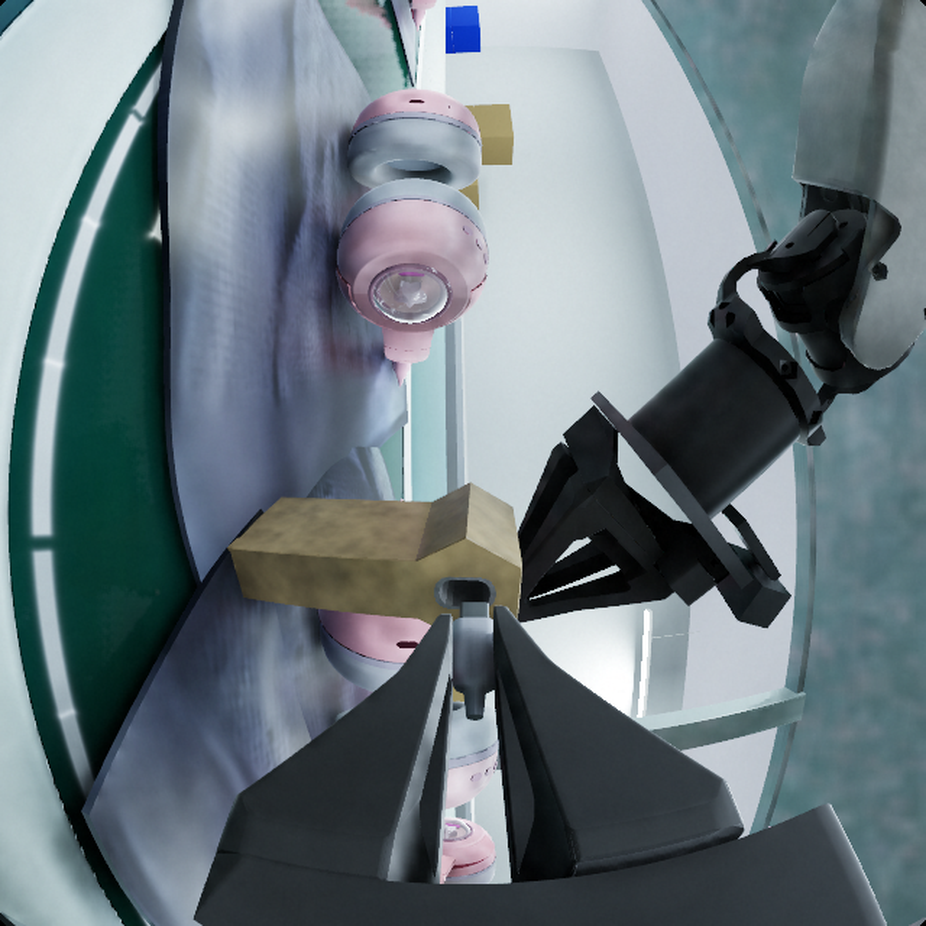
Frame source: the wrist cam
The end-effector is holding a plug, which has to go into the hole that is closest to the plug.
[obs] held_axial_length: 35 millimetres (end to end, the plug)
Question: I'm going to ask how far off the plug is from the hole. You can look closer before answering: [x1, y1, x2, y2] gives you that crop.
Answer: [350, 540, 580, 770]
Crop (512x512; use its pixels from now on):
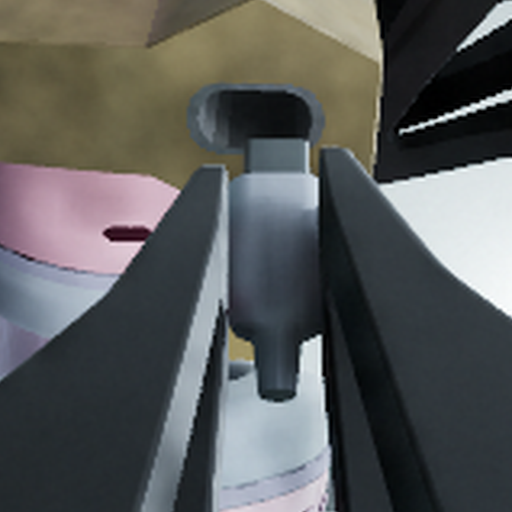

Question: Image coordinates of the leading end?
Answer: x=276, y=144

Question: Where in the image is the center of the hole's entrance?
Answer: x=255, y=120

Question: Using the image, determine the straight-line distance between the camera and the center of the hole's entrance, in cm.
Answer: 13.3 cm

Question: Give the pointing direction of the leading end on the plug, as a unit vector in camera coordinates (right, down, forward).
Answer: [0.01, -0.57, 0.82]

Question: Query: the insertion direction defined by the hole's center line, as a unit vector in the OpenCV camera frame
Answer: [0.04, -0.29, 0.96]

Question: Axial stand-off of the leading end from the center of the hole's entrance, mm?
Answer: 5.7 mm

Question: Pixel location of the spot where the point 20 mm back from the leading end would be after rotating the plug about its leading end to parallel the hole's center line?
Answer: x=272, y=247

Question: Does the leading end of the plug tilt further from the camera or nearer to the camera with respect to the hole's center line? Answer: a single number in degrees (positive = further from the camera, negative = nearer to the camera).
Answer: -17

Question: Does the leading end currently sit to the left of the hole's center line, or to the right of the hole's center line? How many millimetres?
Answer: right, 2.8 mm

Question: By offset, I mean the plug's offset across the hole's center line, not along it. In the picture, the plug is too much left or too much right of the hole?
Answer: Too much right

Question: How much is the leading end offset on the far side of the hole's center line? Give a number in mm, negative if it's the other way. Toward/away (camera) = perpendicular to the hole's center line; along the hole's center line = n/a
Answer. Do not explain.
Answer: -0.2

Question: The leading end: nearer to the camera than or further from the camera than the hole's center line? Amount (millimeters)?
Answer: nearer, 0.2 mm

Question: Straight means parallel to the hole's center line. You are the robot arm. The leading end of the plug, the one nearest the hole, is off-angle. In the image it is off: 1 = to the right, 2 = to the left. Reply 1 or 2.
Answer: 2

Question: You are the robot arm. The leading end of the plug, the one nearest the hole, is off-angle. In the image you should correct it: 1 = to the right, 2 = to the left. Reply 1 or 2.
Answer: 1
